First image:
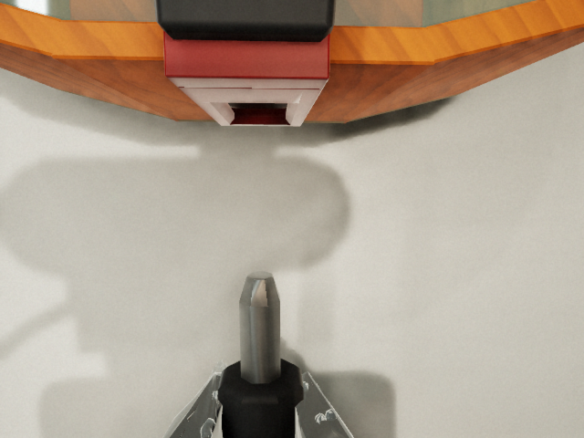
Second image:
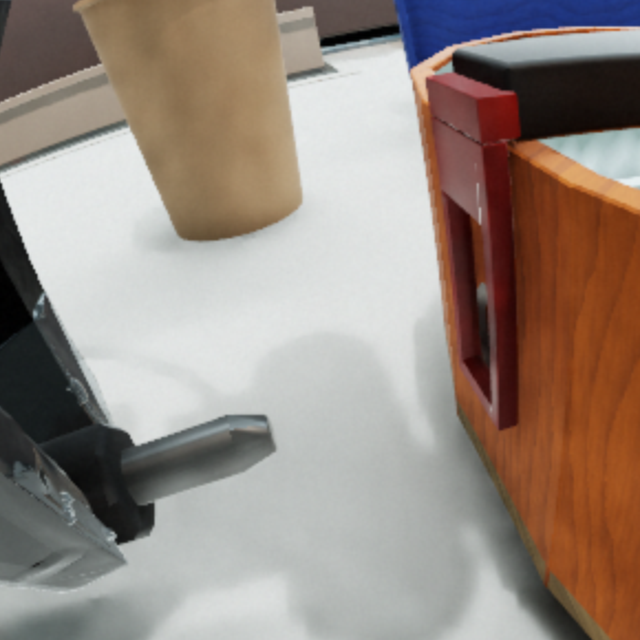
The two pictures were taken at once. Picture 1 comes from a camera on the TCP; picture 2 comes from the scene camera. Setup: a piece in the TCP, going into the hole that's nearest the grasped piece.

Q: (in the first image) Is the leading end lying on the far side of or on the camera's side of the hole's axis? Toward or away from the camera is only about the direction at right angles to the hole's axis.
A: far side
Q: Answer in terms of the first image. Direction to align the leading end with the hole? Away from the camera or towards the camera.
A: towards
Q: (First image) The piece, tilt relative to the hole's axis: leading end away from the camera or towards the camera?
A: towards
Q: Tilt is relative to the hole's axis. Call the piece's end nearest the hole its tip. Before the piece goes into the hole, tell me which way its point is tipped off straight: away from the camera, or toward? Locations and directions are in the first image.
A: Toward
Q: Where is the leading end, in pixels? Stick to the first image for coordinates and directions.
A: [259, 274]
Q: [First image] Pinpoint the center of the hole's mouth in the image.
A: [257, 115]
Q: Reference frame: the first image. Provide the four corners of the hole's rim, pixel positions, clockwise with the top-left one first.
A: [214, 103], [292, 103], [286, 123], [232, 123]
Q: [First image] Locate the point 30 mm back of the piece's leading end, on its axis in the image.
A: [261, 412]
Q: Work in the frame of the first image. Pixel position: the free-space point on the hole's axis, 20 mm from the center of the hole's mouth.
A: [258, 238]
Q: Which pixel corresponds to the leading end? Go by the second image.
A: [272, 432]
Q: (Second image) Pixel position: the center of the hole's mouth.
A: [471, 301]
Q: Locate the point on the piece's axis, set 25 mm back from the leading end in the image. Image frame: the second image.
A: [109, 485]
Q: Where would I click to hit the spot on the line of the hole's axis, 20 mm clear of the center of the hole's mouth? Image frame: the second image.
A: [320, 341]
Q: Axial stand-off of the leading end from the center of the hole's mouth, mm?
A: 29.2 mm
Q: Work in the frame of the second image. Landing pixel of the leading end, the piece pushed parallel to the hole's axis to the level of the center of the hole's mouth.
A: [476, 376]
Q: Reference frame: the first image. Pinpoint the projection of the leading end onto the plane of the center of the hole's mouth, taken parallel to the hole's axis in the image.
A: [257, 123]
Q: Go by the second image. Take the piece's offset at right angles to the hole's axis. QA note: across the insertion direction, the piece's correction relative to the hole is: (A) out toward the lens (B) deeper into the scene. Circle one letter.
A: A
